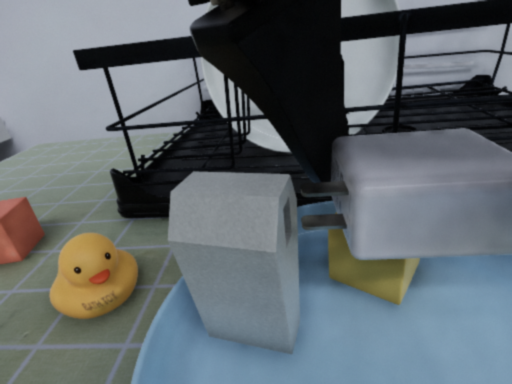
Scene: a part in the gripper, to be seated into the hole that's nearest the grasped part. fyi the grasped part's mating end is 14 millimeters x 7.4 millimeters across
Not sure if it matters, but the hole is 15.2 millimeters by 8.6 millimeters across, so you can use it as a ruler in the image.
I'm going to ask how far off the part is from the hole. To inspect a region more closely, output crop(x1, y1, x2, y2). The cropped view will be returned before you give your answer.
crop(220, 60, 470, 310)
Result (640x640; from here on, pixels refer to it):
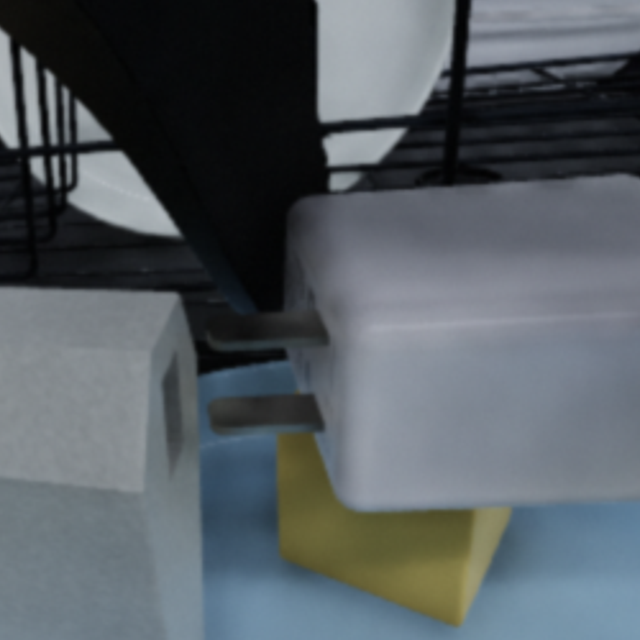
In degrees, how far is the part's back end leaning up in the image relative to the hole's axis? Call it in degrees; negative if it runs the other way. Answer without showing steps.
6.7
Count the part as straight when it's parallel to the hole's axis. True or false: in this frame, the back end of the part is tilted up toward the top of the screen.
True
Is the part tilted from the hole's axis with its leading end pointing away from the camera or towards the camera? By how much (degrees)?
towards, 13.3 deg
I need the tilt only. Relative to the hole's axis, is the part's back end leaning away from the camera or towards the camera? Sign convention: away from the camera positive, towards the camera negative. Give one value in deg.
13.3
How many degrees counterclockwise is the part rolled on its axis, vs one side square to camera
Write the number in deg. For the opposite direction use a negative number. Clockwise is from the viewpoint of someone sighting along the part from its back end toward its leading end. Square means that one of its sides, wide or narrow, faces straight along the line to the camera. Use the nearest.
31.3
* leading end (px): (208, 376)
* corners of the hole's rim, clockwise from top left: (176, 347), (183, 444), (170, 482), (161, 381)
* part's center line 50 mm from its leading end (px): (612, 356)
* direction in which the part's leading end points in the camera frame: [-1.00, 0.05, 0.08]
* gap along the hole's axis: 4.0 mm
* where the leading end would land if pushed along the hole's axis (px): (178, 374)
